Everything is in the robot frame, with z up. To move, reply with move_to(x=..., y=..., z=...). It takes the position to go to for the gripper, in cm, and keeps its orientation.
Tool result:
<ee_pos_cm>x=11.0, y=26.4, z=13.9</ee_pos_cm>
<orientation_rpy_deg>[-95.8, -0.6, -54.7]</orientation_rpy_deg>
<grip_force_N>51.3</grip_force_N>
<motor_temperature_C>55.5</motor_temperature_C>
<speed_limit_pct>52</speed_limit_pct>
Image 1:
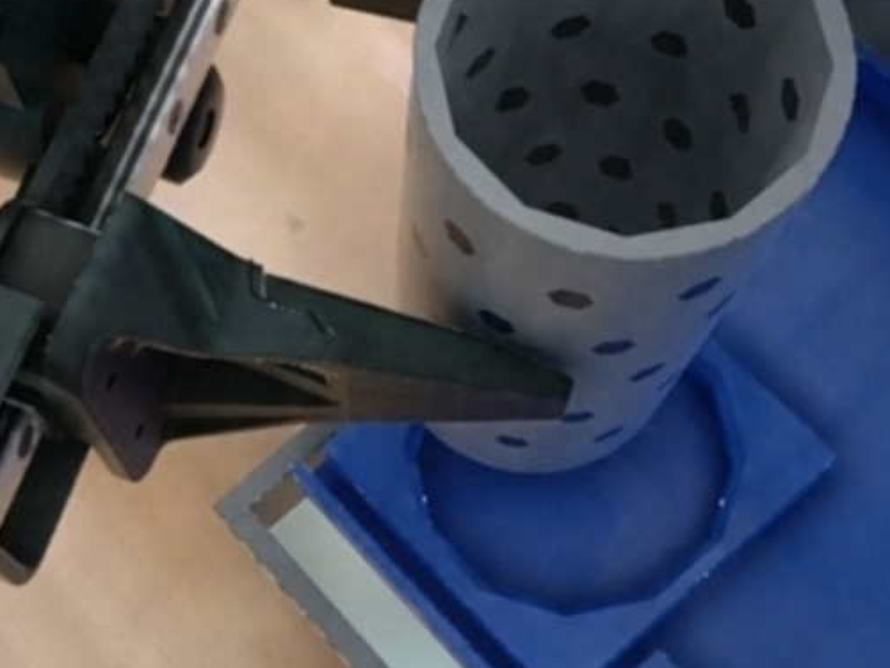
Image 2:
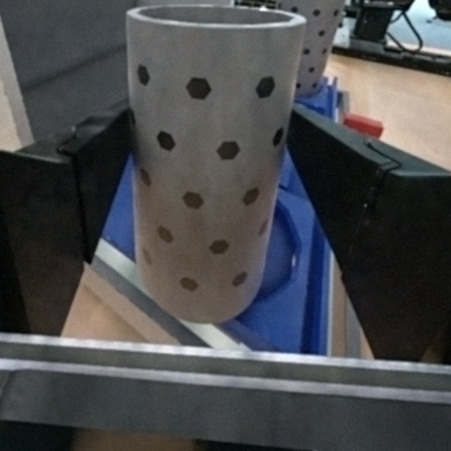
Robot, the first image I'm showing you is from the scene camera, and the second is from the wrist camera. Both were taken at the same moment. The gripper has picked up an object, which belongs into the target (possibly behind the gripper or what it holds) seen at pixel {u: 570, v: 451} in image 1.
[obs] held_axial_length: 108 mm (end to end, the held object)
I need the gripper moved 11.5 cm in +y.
move_to(x=11.0, y=37.9, z=13.9)
